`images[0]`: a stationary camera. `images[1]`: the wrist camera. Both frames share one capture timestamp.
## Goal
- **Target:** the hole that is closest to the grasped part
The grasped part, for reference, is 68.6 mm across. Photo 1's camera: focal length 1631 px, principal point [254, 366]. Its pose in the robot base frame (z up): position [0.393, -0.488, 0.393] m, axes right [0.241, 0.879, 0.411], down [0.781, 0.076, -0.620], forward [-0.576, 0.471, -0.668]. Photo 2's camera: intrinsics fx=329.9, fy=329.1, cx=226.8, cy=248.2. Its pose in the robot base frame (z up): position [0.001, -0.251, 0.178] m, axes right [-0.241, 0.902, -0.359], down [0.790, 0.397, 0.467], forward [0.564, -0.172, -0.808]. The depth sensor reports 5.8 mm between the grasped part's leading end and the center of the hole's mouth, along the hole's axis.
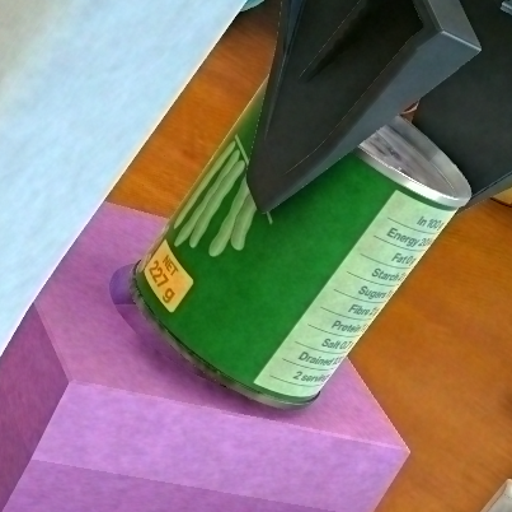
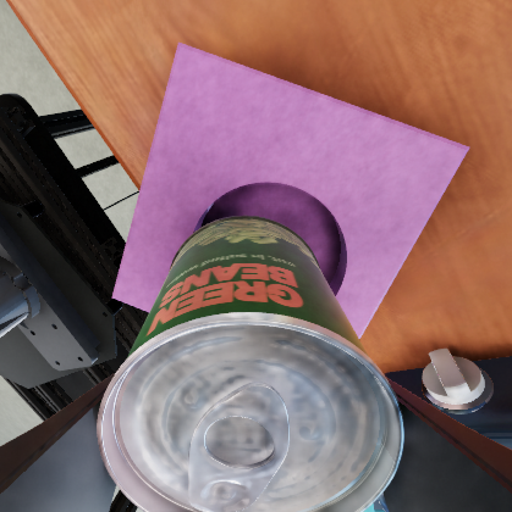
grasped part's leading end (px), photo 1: [223, 335]
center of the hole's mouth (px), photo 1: [212, 327]
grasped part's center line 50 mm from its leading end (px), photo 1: [317, 205]
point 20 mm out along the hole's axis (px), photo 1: [240, 275]
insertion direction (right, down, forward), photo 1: [-0.44, 0.79, 0.41]
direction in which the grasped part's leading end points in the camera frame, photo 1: [-0.56, 0.75, 0.36]
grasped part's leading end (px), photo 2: [244, 288]
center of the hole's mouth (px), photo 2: [265, 261]
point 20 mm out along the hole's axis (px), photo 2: [263, 277]
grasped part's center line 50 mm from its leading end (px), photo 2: [245, 362]
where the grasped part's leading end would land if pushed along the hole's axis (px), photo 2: [245, 283]
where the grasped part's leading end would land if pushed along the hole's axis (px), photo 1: [215, 350]
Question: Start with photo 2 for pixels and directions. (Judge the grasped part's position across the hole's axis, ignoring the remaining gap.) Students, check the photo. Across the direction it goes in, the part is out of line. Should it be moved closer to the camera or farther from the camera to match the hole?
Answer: Closer
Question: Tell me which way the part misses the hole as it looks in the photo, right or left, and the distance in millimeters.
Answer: Left, 6.8 millimeters
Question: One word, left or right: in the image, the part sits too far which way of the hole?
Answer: left
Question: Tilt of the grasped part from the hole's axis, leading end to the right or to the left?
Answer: left
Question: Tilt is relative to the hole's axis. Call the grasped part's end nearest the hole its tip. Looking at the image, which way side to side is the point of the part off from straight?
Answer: Left
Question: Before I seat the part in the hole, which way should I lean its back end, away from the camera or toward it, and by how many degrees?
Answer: Toward the camera, by 2 degrees.
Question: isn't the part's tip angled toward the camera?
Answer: yes
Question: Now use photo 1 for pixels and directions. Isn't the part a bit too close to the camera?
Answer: Yes
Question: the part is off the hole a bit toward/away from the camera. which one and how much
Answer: toward, 14.0 mm
